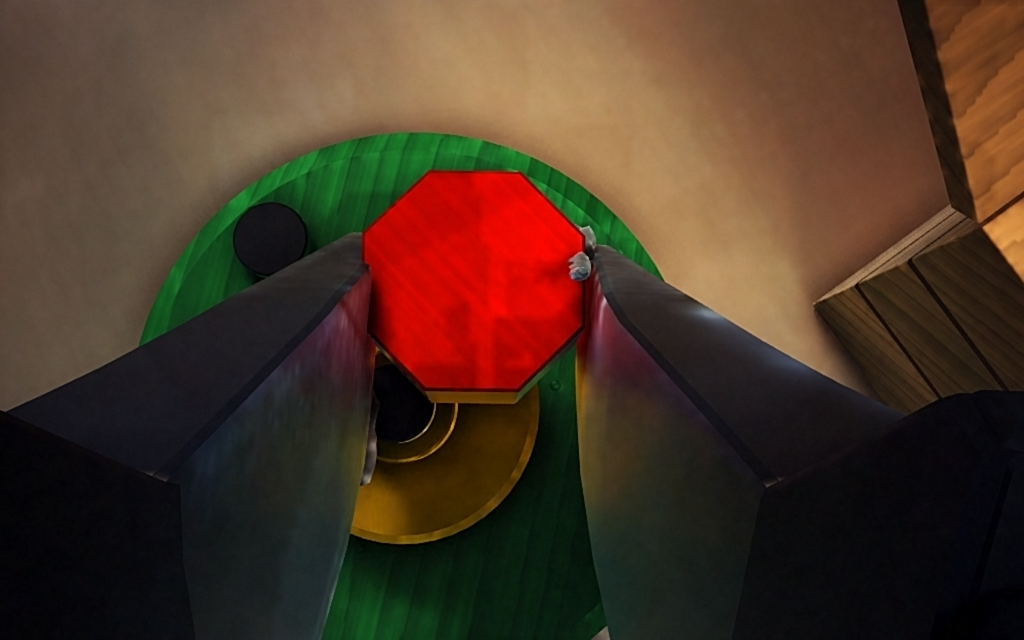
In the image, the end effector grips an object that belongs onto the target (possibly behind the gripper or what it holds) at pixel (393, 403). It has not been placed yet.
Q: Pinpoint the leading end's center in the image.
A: (474, 304)

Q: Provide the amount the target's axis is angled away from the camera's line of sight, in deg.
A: 6 degrees

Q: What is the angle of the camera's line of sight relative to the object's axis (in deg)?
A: 9 degrees

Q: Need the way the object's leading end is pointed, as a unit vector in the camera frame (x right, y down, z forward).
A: [-0.02, 0.14, 0.99]

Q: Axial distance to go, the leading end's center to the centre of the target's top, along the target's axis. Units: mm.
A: Hard to tell from nearly end-on: probably 0 to 12 mm. A look from the side would help.

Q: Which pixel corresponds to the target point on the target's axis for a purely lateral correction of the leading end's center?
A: (393, 402)

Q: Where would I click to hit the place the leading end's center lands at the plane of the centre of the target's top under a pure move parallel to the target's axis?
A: (474, 305)

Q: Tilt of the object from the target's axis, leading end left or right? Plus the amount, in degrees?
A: left, 1 degree

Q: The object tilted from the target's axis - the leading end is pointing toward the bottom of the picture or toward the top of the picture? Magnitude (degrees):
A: down, 2 degrees

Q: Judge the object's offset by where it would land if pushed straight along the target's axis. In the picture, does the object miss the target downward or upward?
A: It misses upward in the picture.

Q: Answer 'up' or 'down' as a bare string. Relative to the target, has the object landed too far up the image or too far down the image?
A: up

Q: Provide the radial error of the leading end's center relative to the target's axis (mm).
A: 13 mm
